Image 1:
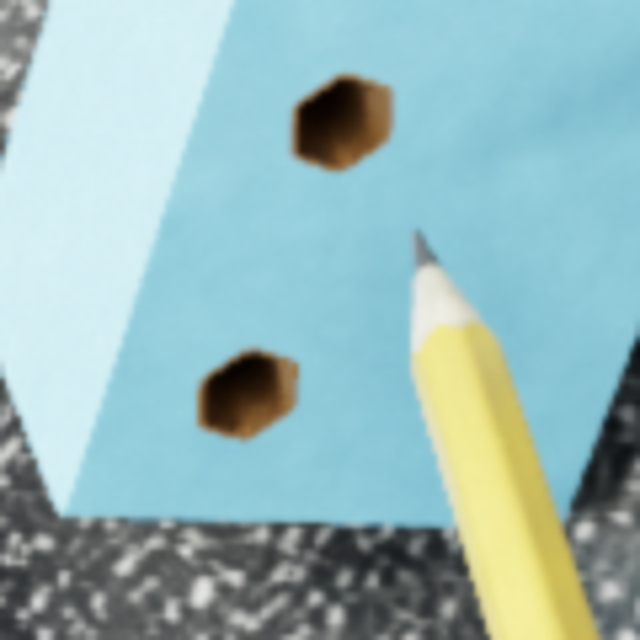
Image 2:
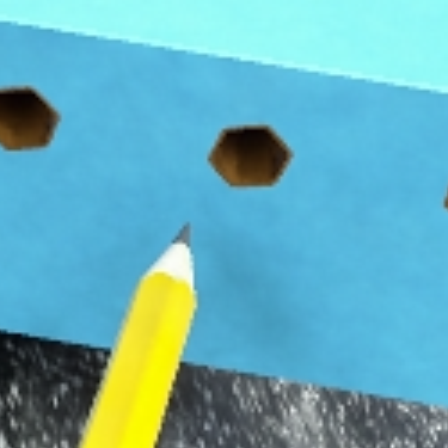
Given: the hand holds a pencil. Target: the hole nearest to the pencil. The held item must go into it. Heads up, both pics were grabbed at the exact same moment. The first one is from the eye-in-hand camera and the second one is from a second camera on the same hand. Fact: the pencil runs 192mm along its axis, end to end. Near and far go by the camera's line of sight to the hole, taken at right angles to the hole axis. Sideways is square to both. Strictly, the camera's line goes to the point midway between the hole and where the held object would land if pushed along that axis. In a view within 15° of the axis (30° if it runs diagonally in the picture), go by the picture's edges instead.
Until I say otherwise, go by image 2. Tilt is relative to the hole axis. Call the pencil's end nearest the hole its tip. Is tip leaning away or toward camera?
away
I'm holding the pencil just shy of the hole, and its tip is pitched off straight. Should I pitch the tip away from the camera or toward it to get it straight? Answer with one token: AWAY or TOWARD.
TOWARD
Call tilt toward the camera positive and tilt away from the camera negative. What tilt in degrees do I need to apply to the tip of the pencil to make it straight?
+7°
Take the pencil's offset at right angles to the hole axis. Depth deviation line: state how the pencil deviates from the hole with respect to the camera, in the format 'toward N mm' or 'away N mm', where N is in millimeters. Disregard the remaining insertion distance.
away 6 mm
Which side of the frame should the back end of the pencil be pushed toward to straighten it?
Right
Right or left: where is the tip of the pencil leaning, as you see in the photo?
right
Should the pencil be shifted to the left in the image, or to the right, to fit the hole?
It should be shifted to the right.
